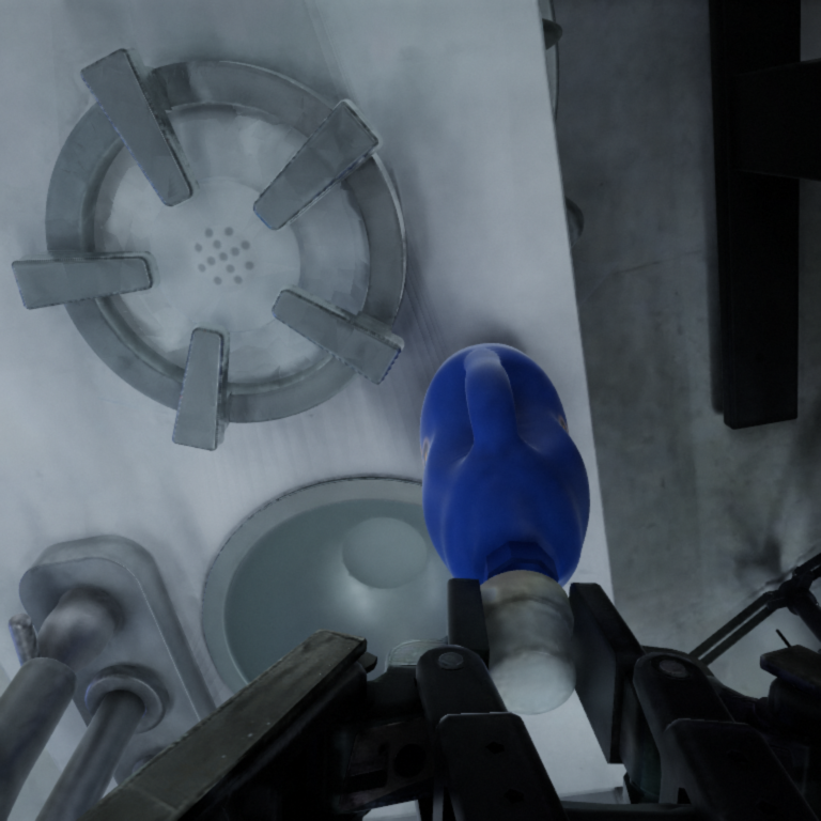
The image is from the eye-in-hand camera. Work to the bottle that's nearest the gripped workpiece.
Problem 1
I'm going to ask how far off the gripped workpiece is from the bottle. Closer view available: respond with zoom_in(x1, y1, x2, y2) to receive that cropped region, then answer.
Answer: zoom_in(390, 490, 650, 750)
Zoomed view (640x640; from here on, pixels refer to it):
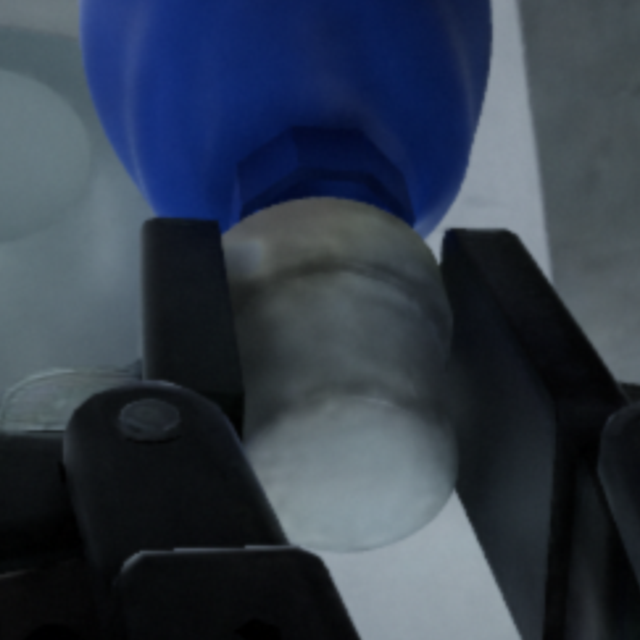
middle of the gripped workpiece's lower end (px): [316, 296]
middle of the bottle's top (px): [324, 242]
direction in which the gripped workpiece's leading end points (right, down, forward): [0.03, -0.40, 0.92]
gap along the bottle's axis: 0.0130 m
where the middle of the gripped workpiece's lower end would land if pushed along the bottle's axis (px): [302, 216]
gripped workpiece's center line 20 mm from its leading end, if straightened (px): [342, 443]
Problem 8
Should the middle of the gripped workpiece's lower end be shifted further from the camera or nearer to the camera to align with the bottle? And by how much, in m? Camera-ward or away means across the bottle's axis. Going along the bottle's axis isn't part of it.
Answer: further, 0.0038 m
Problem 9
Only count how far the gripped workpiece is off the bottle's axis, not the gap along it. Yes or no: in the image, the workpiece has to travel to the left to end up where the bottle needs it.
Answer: No
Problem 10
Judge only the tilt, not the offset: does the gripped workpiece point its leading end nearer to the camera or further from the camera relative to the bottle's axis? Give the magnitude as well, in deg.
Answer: nearer, 1°
